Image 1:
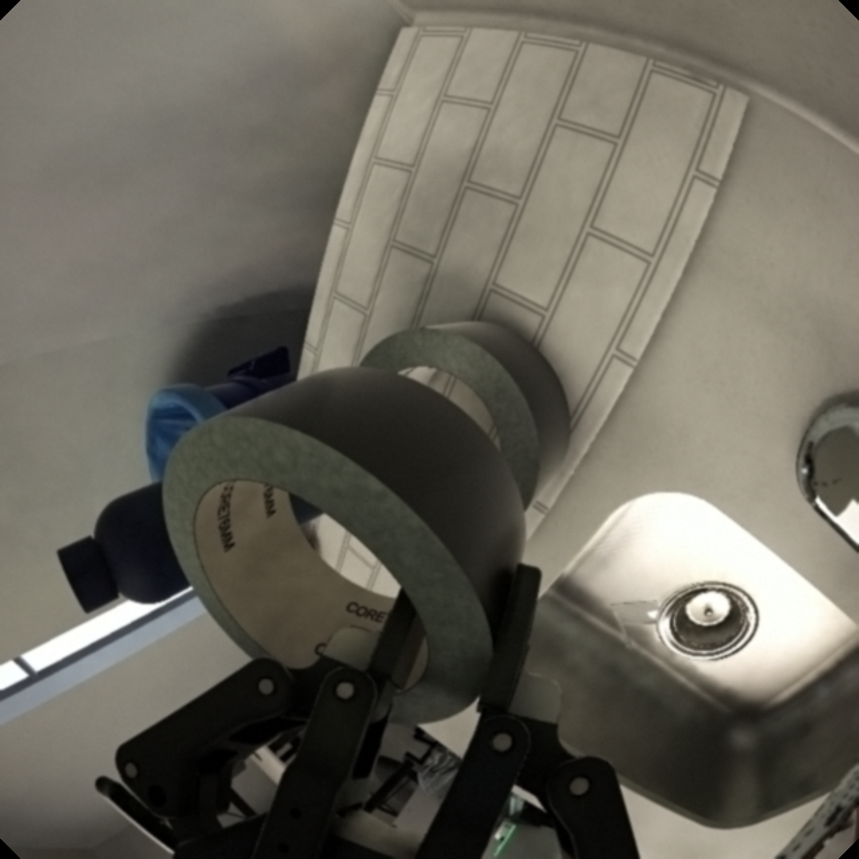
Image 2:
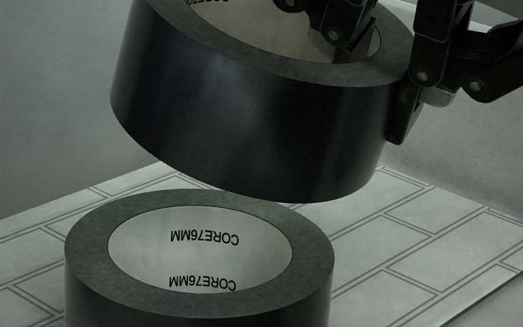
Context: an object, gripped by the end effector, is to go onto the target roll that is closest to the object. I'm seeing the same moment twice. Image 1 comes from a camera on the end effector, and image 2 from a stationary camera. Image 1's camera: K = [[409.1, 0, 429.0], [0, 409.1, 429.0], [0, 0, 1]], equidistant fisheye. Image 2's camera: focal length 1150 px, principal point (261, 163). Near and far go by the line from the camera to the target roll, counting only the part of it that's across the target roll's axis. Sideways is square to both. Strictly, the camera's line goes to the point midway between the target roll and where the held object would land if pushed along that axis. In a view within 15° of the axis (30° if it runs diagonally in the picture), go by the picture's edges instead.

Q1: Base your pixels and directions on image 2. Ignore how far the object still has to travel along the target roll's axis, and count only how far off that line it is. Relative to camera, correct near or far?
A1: Far
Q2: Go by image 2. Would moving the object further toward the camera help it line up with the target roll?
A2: No
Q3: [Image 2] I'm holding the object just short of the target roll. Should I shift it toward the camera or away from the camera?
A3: I should shift it away from the camera.
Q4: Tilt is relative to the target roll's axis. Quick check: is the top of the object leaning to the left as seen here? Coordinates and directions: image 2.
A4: No.
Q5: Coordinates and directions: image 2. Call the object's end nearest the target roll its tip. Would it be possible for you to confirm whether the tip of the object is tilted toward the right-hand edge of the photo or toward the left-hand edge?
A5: It is tilted toward the left-hand edge.
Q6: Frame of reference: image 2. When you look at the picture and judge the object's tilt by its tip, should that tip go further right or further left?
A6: The tip should go further right.
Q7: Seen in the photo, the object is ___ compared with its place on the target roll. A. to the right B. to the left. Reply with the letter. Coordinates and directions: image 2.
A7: A
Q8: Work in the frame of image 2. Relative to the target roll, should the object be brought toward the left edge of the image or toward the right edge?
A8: It should be brought toward the left edge.
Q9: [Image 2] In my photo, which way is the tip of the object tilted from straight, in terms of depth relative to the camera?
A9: Away from the camera
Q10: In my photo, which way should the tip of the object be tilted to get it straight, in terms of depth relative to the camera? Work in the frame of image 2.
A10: Toward the camera
